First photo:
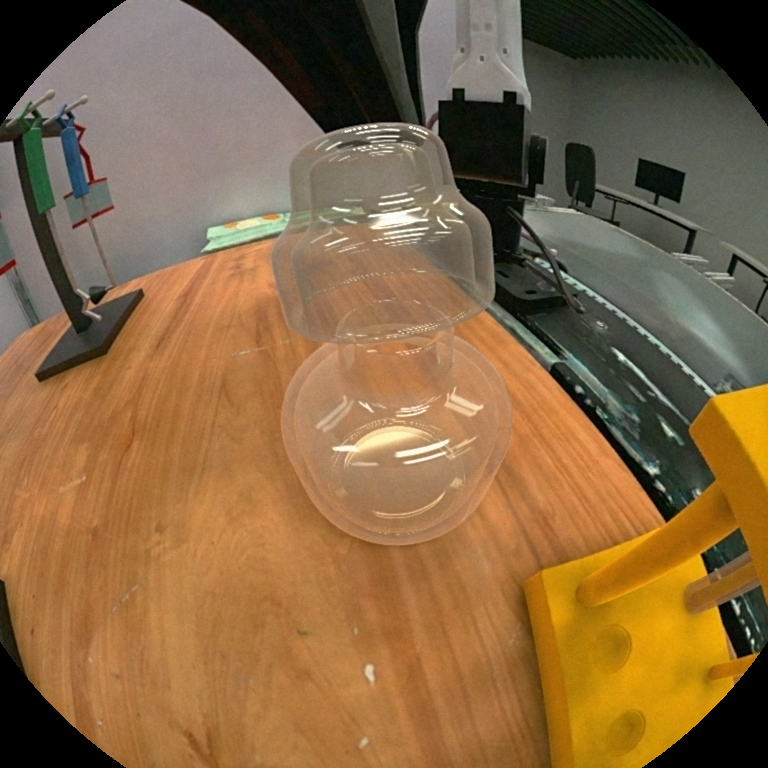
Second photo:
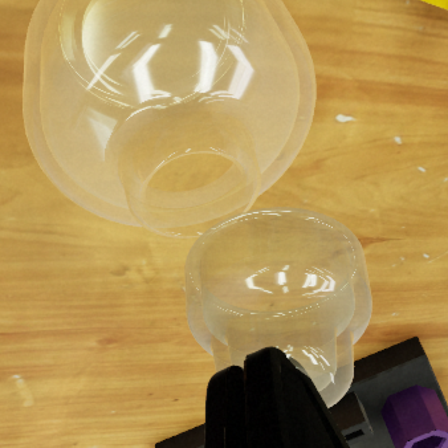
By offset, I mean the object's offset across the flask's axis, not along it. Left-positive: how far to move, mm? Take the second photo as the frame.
11.9 mm
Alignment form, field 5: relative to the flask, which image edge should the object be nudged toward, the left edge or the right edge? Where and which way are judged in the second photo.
Left edge
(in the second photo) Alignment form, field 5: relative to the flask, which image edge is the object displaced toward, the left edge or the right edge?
Right edge
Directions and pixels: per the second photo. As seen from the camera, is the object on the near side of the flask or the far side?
far
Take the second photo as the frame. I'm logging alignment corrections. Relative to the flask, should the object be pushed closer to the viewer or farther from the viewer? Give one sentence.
It should be pushed closer to the viewer.
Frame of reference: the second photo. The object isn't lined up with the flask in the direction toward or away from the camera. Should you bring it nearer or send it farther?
Nearer
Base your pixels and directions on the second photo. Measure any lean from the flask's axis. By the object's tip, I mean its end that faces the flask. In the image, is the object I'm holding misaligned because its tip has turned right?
Yes
